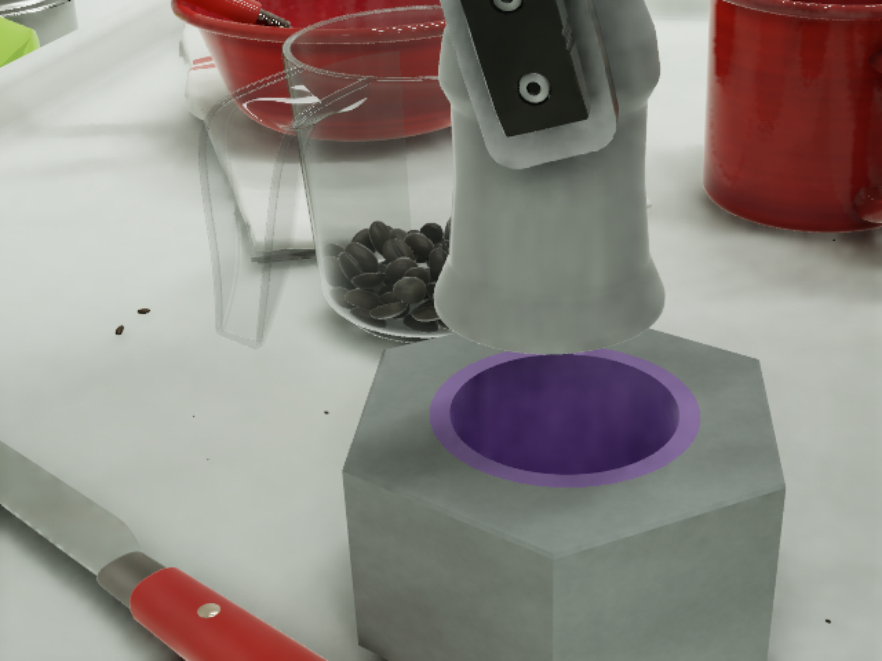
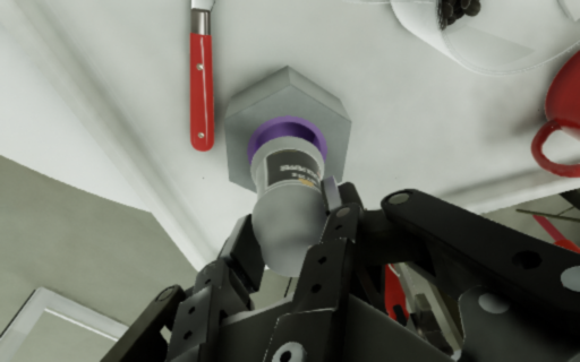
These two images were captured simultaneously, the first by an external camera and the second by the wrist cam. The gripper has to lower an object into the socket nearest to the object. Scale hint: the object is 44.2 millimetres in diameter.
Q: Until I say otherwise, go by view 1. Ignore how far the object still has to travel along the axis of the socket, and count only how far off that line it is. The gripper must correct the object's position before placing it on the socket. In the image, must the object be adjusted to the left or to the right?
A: To the right
